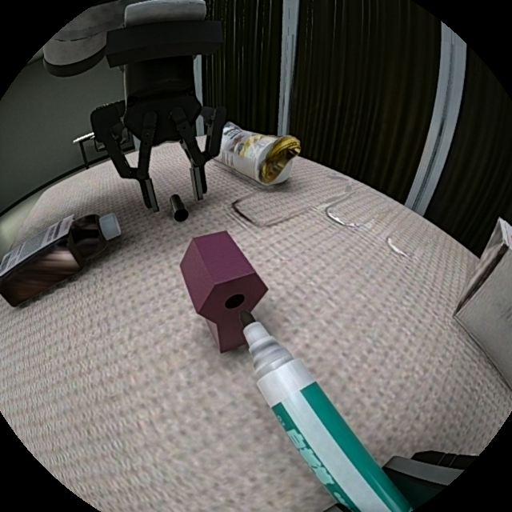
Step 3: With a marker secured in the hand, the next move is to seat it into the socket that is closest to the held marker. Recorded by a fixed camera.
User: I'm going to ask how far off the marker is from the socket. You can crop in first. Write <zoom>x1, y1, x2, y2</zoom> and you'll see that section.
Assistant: <zoom>160, 250, 290, 380</zoom>
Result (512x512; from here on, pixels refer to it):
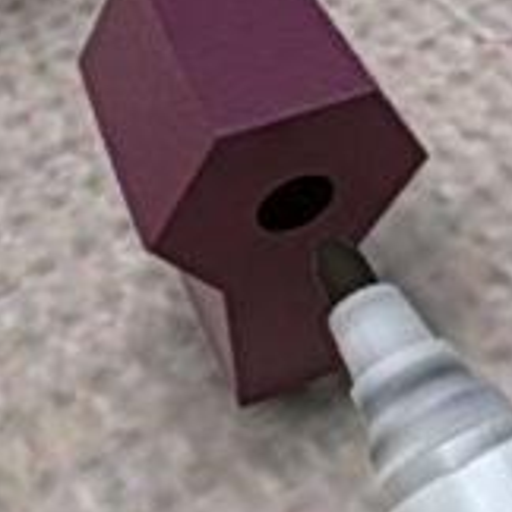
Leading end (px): (323, 238)
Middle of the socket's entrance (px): (296, 204)
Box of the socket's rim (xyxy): [256, 174, 334, 231]
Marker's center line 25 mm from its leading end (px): (458, 463)
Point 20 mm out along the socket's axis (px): (391, 367)
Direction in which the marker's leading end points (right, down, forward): [-0.46, -0.60, 0.65]
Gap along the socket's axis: 6.3 mm
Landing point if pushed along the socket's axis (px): (295, 189)
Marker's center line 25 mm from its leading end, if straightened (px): (461, 463)

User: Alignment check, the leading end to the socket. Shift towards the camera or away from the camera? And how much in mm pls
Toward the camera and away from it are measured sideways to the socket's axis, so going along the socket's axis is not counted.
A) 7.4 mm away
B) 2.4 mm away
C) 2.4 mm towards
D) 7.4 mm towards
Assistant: B

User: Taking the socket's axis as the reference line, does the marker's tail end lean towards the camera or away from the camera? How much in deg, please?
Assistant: Towards, 1°
